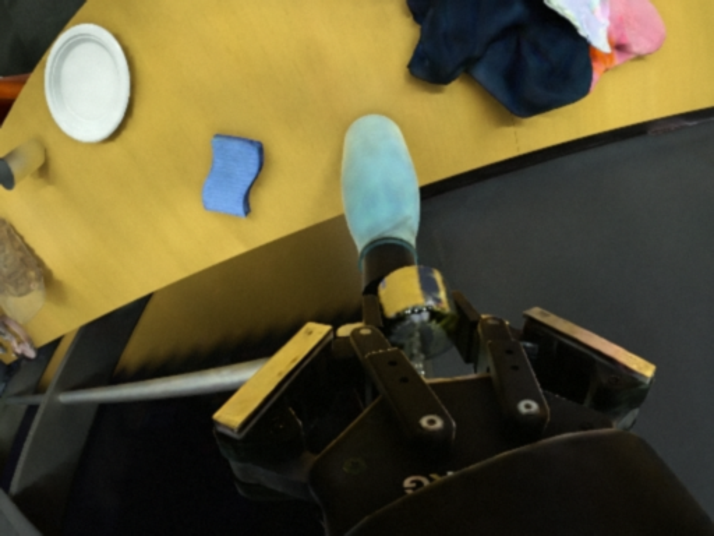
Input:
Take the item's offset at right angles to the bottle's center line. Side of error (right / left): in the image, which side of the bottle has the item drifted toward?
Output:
Right
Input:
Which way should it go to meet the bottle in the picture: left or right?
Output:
Left
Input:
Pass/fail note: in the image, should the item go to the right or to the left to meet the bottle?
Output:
To the left
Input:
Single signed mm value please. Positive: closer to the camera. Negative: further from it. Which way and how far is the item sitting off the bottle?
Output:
9.7
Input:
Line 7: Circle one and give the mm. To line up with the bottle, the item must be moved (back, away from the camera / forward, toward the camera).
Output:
Back, away from the camera, 9.7 mm
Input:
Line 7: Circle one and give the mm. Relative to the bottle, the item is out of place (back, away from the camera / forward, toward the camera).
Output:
Forward, toward the camera, 9.7 mm
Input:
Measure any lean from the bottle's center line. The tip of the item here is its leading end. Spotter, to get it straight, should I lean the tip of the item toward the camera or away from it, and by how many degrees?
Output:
Toward the camera, 4°
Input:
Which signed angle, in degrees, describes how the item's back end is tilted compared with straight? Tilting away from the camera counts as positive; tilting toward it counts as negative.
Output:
-4°
